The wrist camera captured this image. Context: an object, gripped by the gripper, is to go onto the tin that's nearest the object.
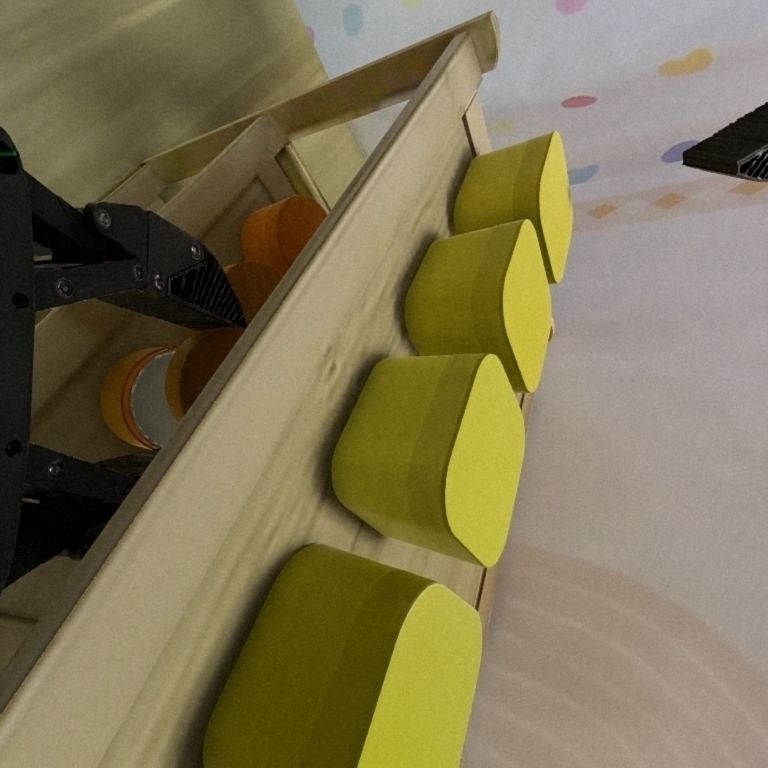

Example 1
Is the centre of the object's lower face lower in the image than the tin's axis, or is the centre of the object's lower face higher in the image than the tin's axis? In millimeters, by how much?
Higher, 7.8 mm
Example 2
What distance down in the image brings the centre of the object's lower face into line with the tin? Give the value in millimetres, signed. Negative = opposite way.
+7.8
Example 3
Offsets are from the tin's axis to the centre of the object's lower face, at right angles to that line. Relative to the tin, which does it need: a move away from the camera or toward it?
toward
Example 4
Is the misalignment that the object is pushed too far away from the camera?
Yes
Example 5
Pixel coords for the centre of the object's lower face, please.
(222, 385)
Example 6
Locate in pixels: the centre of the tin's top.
(187, 400)
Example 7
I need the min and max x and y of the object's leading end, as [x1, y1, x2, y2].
[164, 329, 267, 441]
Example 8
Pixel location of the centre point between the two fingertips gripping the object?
(223, 385)
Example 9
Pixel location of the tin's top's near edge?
(129, 398)
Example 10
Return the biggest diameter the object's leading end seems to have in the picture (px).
113 px
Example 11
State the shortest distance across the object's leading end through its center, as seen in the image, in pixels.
103 px
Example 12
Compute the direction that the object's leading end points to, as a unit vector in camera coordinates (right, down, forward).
[-0.83, 0.00, 0.56]
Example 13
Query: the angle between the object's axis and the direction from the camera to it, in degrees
33°
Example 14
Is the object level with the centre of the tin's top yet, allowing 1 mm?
No
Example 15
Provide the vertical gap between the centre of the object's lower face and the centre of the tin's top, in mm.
17.8 mm
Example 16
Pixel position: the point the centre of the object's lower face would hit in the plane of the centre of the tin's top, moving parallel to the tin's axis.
(200, 384)
